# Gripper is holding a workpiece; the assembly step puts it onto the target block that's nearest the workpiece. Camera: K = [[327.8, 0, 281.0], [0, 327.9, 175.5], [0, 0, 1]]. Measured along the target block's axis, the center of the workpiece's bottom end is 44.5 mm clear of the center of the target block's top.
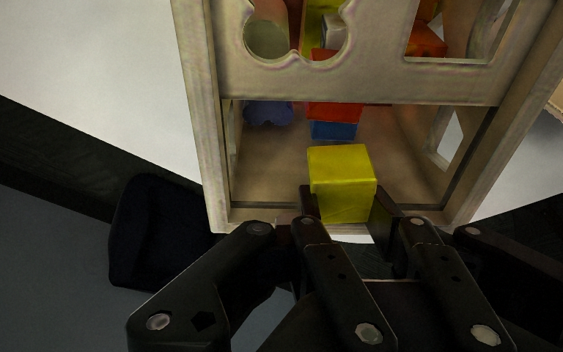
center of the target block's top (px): (336, 122)
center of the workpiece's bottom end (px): (335, 166)
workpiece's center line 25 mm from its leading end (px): (341, 199)
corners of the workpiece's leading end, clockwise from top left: (306, 146), (366, 142), (361, 185), (307, 188)
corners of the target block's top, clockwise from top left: (316, 101), (364, 103), (354, 142), (311, 140)
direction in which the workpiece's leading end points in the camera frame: [0.00, -0.66, 0.75]
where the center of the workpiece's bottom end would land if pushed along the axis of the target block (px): (326, 121)
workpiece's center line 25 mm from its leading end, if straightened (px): (341, 200)
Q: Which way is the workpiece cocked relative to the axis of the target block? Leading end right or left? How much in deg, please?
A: 0.0°
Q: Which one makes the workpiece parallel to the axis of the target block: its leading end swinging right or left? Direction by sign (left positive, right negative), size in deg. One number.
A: 0.0
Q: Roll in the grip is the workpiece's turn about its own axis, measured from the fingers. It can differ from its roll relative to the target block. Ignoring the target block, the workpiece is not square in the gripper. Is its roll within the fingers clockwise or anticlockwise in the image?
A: Anticlockwise
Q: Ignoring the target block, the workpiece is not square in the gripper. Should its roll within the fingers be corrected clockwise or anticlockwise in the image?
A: Clockwise
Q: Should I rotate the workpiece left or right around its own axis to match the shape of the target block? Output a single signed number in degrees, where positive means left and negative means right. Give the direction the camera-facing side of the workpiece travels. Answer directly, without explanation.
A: -7.2
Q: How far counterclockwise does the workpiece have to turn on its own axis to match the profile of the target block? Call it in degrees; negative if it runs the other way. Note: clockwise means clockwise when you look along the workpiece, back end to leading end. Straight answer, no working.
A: -7.2
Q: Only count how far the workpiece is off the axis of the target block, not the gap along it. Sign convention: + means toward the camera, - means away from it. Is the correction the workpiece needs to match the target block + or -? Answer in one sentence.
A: The correction is -.
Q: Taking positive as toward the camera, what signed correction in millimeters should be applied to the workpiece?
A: -2.7 mm
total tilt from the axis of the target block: 0.5°
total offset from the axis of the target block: 0.64 cm
